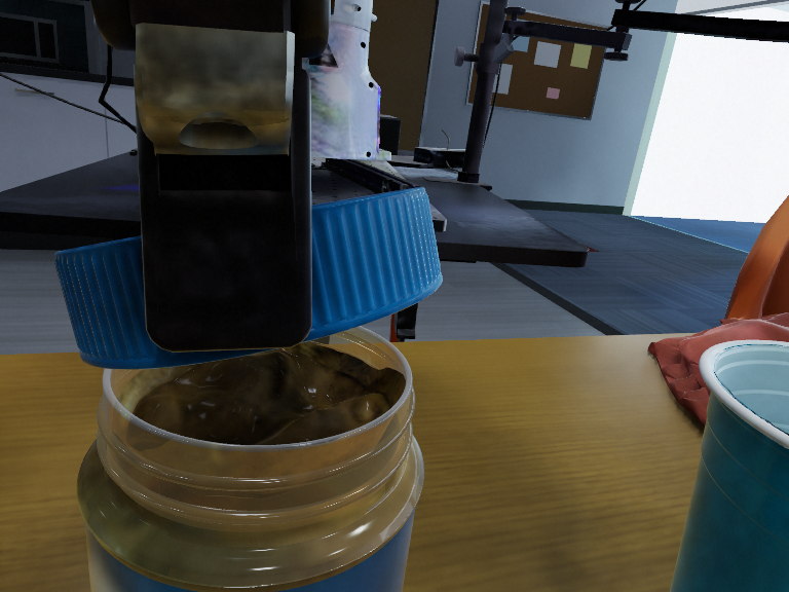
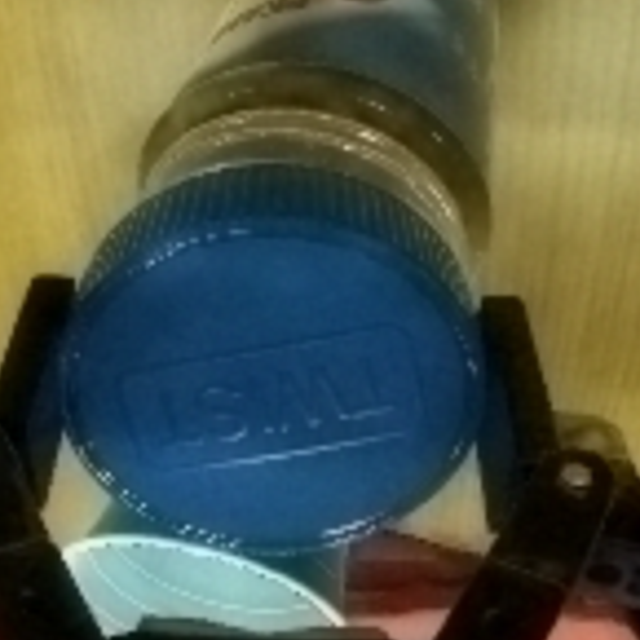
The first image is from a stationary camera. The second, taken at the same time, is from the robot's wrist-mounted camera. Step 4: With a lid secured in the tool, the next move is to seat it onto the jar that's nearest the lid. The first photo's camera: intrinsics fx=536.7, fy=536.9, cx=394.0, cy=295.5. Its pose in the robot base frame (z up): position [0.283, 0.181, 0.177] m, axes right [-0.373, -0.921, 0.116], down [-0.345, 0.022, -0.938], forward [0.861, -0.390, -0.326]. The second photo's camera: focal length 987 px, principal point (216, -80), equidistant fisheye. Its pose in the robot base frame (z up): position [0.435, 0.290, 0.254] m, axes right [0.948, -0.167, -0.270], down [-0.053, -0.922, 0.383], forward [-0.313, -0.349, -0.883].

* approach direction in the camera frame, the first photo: [-0.12, 0.94, 0.33]
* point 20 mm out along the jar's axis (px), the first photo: (271, 273)
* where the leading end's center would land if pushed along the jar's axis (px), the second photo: (287, 298)
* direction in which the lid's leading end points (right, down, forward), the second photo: [0.08, -0.16, 0.98]
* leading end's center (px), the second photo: (272, 343)
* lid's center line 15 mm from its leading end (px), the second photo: (270, 392)
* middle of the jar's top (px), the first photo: (268, 360)
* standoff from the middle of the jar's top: 12.3 mm
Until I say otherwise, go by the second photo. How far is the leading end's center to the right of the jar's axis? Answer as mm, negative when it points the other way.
0.6
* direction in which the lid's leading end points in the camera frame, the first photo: [0.17, 0.97, 0.19]
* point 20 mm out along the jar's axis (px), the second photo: (259, 372)
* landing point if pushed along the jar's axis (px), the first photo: (270, 359)
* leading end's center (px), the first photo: (273, 307)
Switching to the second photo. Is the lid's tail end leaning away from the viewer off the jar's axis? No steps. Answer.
no
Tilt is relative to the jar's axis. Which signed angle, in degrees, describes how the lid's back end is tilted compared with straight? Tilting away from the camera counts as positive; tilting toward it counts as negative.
-16°
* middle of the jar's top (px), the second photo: (285, 295)
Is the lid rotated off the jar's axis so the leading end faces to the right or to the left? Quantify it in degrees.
left, 8 degrees
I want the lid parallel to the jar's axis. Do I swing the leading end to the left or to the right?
right
